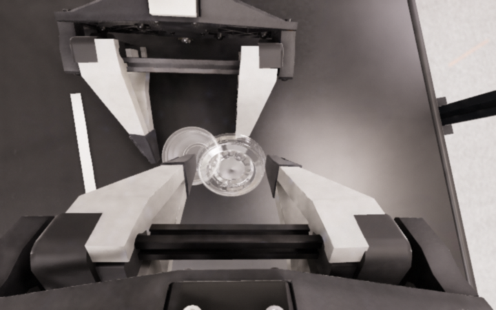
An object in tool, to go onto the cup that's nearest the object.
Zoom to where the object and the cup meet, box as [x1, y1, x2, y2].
[90, 40, 310, 260]
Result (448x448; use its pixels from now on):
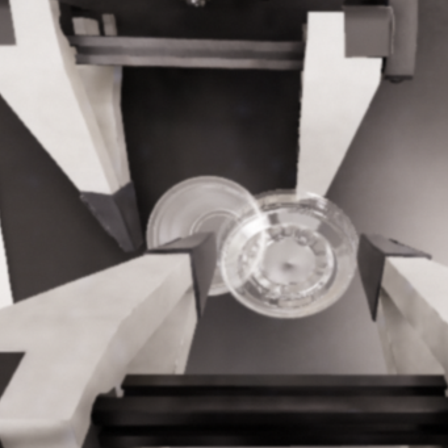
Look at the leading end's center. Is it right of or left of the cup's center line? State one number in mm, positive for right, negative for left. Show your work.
Leading end at [287, 254], cup at [207, 235]
Gap along the axis ≈ 18.9 mm
Pushed straight on, it lands at [287, 254]
Its miss has a component of 80.3 px right
Scale that way ≈ 2.75 px/mm
Offset = 80.3 / 2.75 = 29.2 mm
Answer: 29.2
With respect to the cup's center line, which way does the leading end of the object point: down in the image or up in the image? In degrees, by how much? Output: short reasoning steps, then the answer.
Leading end at [287, 254]
10 mm back along its center line: [287, 271]
If it were straight, that would be at [288, 254]
The difference has a component of 17.6 px down in the image
At about 3.2 px/mm, that's 17.6 / 3.2 = 5.5 mm
Its tail end leans asin(5.5 / 10) = 33° that way, so its leading end points up in the image
Answer: Up, 33 degrees
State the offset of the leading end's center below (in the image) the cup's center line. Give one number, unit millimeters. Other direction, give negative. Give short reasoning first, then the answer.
Leading end at [287, 254], cup at [207, 235]
Gap along the axis ≈ 18.9 mm
Pushed straight on, it lands at [287, 254]
Its miss has a component of 19.4 px down in the image
Scale that way ≈ 2.72 px/mm
Offset = 19.4 / 2.72 = 7.1 mm
Answer: 7.1
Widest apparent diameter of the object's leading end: 143 px
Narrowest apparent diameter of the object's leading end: 122 px
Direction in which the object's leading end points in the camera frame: [-0.05, -0.51, 0.86]
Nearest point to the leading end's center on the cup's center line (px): [198, 232]
